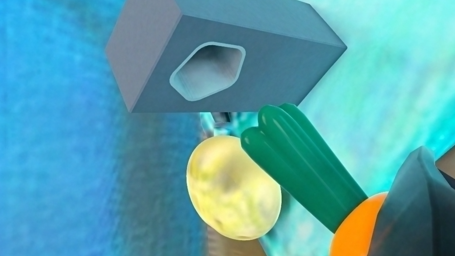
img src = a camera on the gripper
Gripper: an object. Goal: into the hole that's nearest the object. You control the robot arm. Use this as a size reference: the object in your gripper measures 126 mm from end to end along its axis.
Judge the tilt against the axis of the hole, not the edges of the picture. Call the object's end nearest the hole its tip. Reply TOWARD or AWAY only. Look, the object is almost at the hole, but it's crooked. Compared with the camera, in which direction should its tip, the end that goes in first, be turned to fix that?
TOWARD

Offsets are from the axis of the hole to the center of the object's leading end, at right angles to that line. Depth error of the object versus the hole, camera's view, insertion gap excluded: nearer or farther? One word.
nearer

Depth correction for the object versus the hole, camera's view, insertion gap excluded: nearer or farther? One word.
farther

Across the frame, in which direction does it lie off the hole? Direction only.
right

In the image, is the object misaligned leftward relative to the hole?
No

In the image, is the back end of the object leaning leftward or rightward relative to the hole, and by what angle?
Rightward, 12°

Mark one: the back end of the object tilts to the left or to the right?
right
